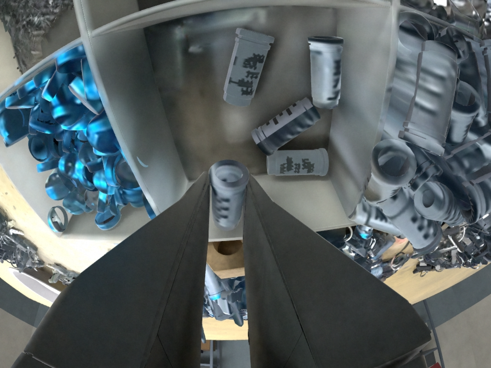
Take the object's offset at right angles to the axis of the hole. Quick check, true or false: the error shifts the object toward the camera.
False

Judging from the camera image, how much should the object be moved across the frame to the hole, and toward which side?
2.2 mm toward the left

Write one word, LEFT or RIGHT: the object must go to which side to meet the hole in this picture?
LEFT

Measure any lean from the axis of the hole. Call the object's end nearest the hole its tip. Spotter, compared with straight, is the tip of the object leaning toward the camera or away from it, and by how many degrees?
Toward the camera, 9.5°

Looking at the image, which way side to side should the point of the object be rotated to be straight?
Right

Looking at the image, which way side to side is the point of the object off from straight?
Left
